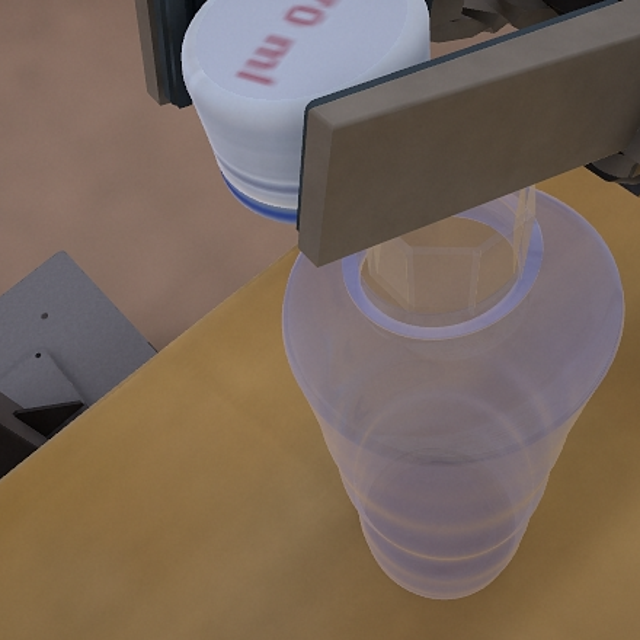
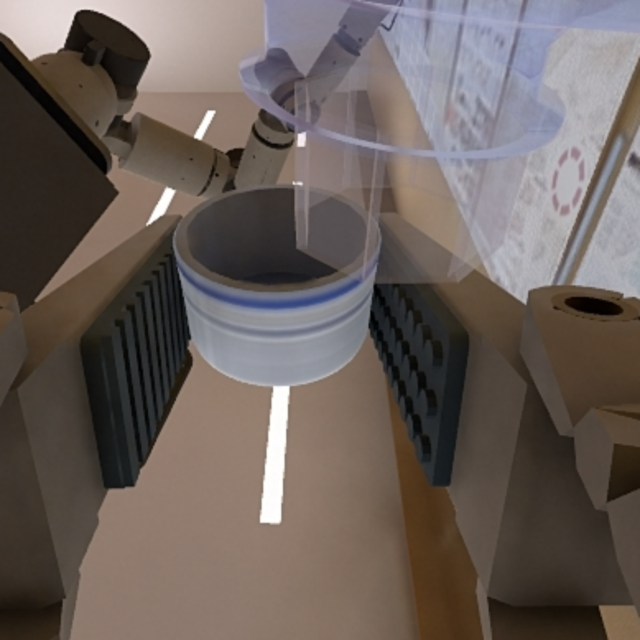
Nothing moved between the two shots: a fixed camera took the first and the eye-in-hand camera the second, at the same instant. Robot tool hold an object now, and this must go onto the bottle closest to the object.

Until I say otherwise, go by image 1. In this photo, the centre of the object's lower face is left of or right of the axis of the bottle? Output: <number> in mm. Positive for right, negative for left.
-18.6

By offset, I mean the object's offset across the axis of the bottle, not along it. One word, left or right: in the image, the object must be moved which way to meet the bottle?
right

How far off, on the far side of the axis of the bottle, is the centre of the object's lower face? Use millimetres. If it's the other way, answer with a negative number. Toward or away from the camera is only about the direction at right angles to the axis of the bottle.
6.5

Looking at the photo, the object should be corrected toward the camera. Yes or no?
Yes

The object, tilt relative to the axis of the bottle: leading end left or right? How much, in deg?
Right, 0.8°
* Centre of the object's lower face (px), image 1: [323, 140]
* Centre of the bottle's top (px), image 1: [447, 186]
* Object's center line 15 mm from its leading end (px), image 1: [306, 60]
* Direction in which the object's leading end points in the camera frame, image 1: [0.19, 0.45, 0.87]
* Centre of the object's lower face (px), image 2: [276, 229]
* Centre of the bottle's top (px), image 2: [392, 226]
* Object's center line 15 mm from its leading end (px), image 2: [278, 300]
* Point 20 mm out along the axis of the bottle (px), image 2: [377, 334]
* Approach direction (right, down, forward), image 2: [-0.02, -0.78, -0.62]
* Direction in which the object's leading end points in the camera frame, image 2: [-0.02, -0.78, -0.63]
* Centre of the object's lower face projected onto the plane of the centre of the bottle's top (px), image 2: [275, 190]
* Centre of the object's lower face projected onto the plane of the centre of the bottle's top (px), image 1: [329, 171]
